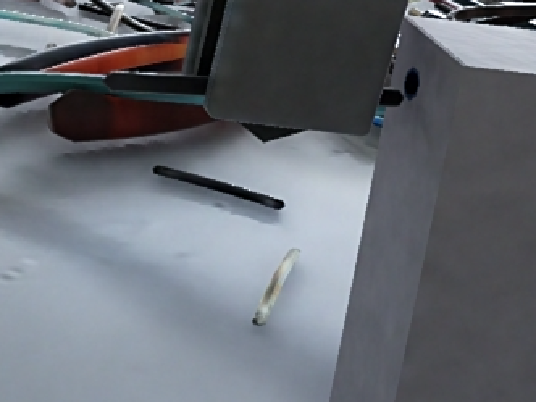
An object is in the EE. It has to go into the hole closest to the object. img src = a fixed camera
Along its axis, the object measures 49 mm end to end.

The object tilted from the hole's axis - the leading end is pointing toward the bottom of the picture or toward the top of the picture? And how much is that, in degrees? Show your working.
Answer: Leading end at [404, 98]
30 mm back along its center line: [224, 87]
If it were straight, that would be at [219, 79]
The difference has a component of 7.4 px toward the bottom of the picture
At about 6.63 px/mm, that's 7.4 / 6.63 = 1.1 mm
Its tail end leans asin(1.1 / 30) = 2° that way, so its leading end points toward the top of the picture
=> 2° up

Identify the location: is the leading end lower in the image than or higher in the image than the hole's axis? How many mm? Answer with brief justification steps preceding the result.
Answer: Leading end at [404, 98], hole at [411, 83]
Gap along the axis ≈ 1.3 mm
Pushed straight in, it lands at [412, 99]
Its miss has a component of 15.0 px toward the bottom of the picture
Scale that way ≈ 6.28 px/mm
Offset = 15.0 / 6.28 = 2.4 mm
=> 2.4 mm lower

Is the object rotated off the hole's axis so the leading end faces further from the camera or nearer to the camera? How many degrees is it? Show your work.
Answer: If it were straight, the object would be seen about 71° from end-on
It's seen about 64° from end-on
Its tail end leans 71 - 64 = 7° nearer to the camera, so its leading end points further from the camera
=> 7° further
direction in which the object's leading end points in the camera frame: [0.92, 0.06, 0.39]
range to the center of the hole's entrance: 20.2 cm
